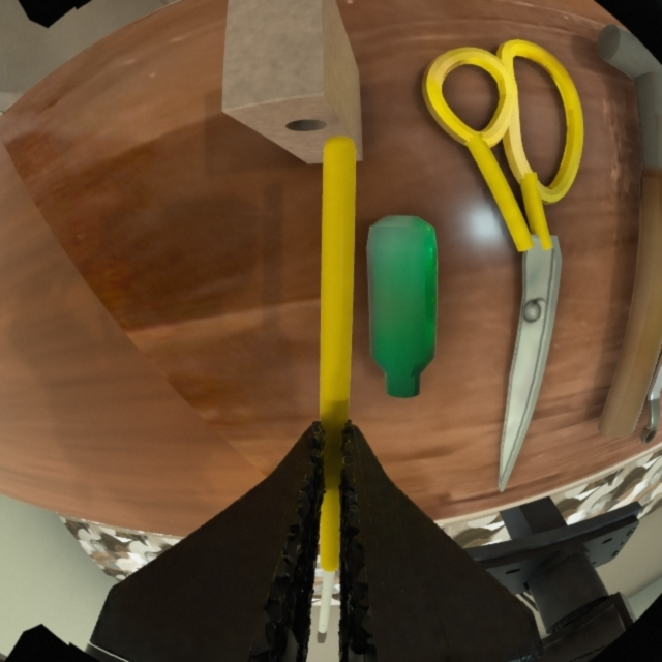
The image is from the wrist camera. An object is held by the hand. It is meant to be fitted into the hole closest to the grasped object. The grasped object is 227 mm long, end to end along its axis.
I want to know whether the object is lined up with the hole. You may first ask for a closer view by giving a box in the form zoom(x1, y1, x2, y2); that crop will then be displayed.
zoom(250, 60, 460, 270)
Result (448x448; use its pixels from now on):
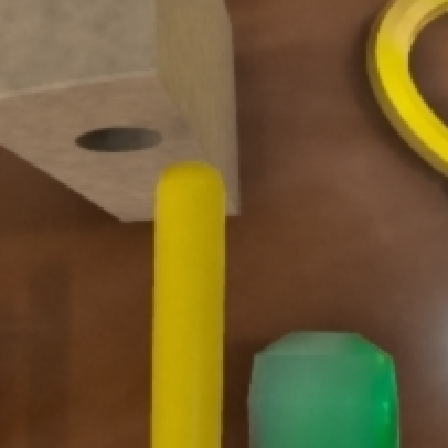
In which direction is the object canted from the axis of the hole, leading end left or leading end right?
Right
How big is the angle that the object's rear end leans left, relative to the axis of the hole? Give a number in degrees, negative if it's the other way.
3
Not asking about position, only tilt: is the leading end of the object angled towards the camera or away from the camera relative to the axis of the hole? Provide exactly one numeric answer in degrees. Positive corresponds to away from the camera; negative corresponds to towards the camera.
4
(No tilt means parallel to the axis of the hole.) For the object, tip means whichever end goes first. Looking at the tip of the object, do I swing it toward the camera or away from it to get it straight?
Toward
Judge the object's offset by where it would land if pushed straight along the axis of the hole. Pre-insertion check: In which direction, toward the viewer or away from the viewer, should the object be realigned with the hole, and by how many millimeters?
Away from the viewer, 6.5 mm
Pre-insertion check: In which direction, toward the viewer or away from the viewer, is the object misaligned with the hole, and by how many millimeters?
Toward the viewer, 6.5 mm
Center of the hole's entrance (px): (119, 140)
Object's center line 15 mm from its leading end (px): (187, 286)
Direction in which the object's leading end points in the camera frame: [0.03, -0.97, -0.24]
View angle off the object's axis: 70°
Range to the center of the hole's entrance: 9.6 cm
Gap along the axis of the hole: 5.8 mm
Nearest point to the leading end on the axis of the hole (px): (120, 182)
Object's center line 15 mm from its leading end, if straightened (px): (195, 288)
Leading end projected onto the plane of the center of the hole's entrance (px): (189, 122)
